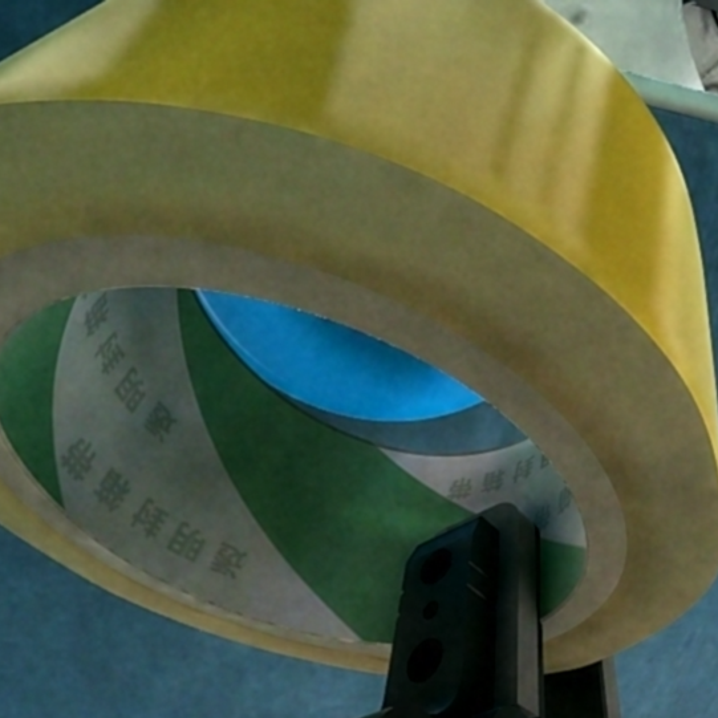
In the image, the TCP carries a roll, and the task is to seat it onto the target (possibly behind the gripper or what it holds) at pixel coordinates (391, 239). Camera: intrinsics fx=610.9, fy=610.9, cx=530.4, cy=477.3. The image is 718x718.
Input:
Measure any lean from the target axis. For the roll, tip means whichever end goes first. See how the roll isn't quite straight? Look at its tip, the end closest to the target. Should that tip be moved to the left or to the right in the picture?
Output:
Left

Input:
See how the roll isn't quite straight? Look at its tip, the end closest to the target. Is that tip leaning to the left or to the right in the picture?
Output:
Right

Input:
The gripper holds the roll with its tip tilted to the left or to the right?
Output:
The tip is tilted to the right.

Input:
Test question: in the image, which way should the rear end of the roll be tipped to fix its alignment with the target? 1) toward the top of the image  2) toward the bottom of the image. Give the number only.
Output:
1

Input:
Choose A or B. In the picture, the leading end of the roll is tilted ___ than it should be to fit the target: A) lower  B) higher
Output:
B

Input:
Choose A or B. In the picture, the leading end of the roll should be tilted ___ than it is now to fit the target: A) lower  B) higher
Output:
A
